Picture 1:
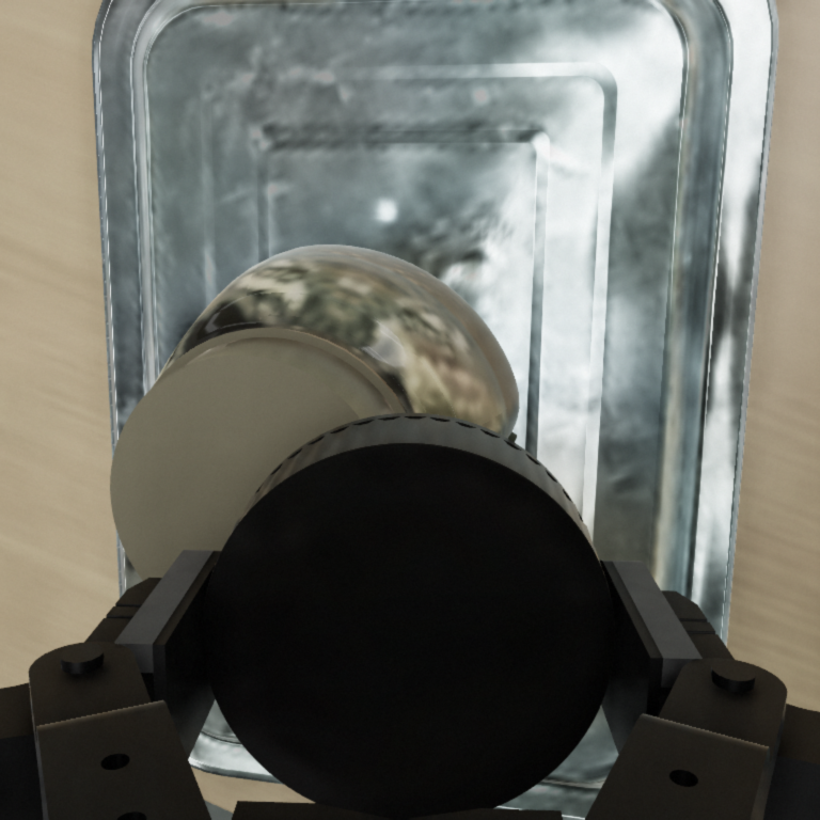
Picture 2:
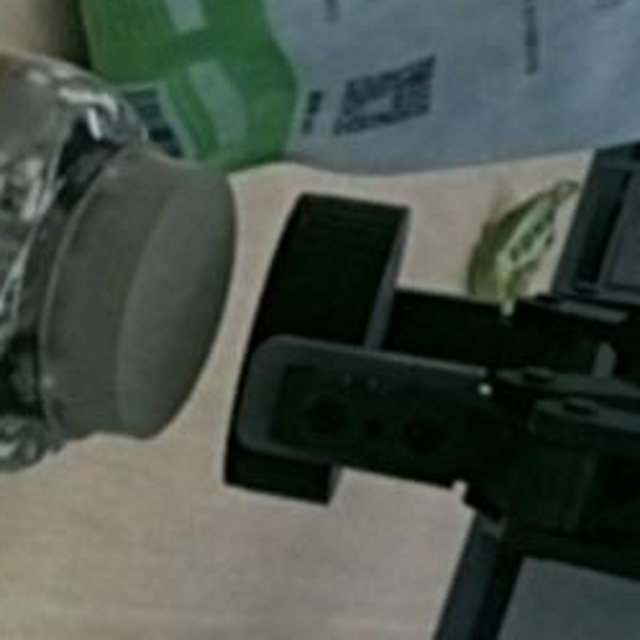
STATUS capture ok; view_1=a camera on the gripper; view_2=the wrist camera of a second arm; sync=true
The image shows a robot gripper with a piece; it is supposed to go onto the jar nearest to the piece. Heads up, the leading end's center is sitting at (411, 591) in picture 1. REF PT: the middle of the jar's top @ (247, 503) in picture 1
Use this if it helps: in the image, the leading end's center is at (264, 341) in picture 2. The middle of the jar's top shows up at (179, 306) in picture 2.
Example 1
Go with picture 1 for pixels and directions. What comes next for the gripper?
Swing the piece's rear end 10° left, pivoting on its leading end. Shift the piece 32.3 mm left and 11.6 mm up in the image. Then push it straight on.
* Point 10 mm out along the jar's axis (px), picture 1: (225, 520)
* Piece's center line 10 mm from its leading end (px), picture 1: (410, 617)
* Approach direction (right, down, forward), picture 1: [0.20, -0.19, 0.96]
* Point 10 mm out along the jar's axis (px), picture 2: (231, 316)
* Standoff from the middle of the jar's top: 7.2 mm
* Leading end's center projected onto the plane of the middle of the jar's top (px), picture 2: (229, 334)
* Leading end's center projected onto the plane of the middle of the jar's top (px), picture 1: (419, 576)
